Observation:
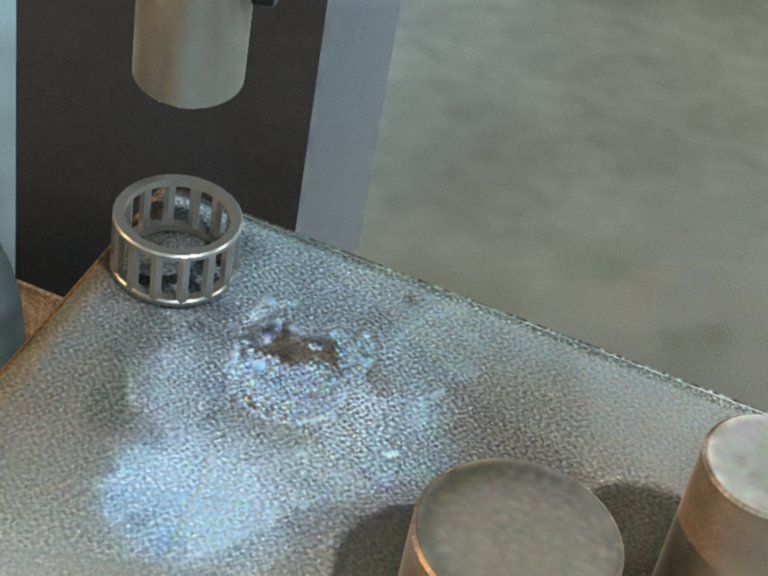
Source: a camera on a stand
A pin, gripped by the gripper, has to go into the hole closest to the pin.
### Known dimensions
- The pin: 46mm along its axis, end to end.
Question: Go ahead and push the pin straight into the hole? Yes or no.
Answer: No. Tilt the pin's rear end 4° away from the camera, pivoting on its leading end. Shift the pin 2.2 mm away from the camera. Then guide it straight in.
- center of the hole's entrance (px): (178, 213)
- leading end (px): (188, 74)
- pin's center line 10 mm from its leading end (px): (192, 29)
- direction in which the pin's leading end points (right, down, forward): [-0.15, 0.69, 0.71]
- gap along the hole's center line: 33.8 mm
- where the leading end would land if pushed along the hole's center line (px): (176, 221)
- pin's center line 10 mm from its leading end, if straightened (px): (192, 26)
